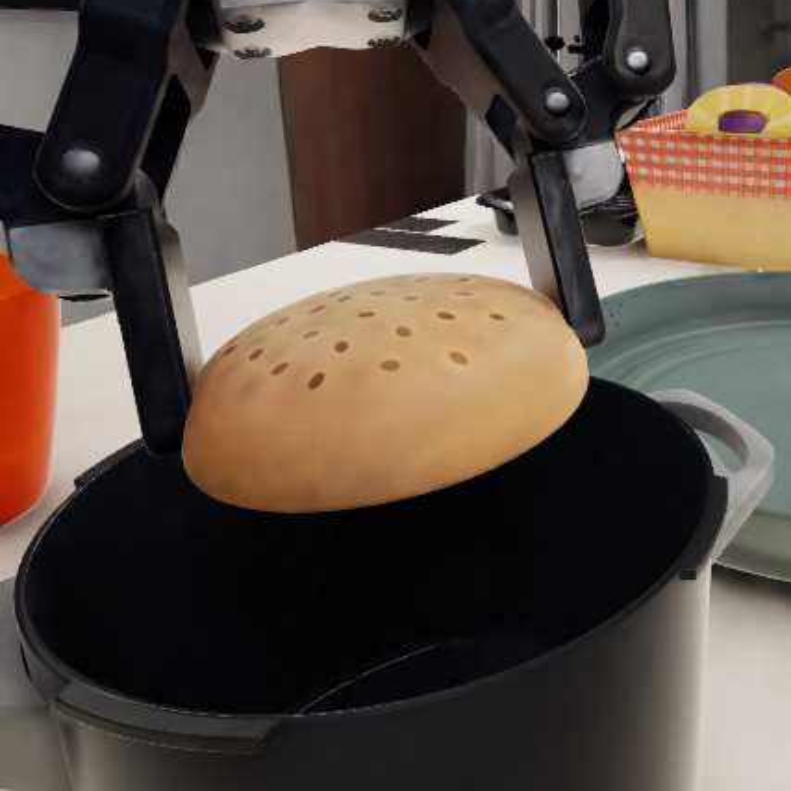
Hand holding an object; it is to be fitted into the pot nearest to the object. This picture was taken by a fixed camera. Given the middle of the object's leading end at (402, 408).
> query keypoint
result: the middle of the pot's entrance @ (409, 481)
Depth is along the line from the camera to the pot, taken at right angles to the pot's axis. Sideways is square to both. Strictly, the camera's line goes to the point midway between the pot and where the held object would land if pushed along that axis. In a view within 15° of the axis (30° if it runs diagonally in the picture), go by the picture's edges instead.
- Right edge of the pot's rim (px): (691, 438)
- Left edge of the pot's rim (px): (45, 536)
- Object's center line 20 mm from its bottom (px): (384, 302)
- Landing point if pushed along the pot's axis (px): (407, 484)
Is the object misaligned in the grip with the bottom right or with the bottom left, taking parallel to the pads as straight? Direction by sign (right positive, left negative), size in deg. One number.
-2
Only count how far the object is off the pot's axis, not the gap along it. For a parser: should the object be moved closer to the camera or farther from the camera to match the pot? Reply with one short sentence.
It should be moved farther from the camera.
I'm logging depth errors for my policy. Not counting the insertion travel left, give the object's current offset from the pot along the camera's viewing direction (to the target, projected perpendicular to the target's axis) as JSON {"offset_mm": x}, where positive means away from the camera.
{"offset_mm": -1.1}
